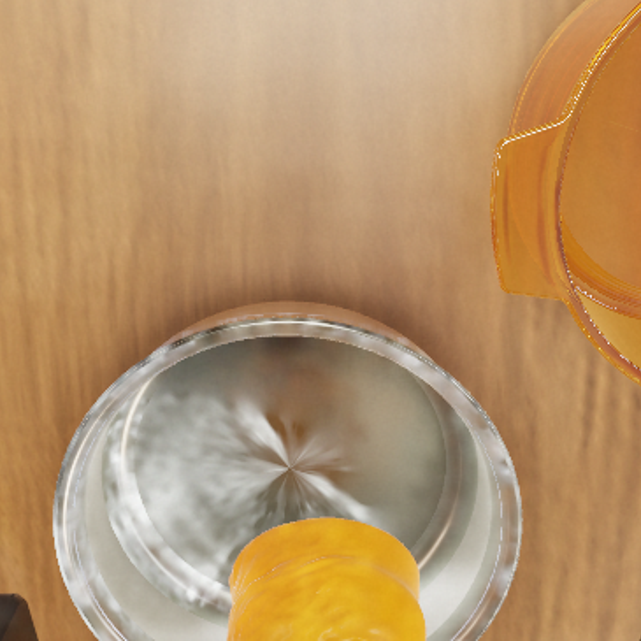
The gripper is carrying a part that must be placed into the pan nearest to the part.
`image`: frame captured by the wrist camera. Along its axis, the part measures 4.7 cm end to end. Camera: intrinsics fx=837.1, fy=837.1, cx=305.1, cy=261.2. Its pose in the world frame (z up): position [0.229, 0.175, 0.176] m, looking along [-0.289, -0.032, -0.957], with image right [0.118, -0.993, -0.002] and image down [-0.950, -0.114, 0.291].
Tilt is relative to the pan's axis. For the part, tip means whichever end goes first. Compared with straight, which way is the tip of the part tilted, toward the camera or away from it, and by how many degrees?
Toward the camera, 15°

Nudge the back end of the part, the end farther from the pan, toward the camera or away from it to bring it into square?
Toward the camera

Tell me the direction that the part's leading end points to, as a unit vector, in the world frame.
[0.25, 0.04, -0.97]

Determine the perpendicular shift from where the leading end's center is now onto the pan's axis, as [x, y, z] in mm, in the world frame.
[4.2, 8.0, 0.0]

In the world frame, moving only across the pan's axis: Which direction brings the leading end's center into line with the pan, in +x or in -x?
+x

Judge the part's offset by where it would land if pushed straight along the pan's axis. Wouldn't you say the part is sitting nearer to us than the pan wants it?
No

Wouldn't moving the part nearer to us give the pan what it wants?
Yes

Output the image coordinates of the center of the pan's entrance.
(287,538)

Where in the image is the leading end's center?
(324,579)

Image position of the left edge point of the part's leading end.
(229,579)

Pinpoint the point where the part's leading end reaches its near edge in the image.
(326,513)

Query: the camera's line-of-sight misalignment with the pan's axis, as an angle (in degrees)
35°

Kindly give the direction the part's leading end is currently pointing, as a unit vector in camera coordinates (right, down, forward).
[0.00, -0.52, 0.85]

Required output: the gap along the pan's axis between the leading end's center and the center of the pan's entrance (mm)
6.1 mm

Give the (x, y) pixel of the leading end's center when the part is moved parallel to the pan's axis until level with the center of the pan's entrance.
(323,560)
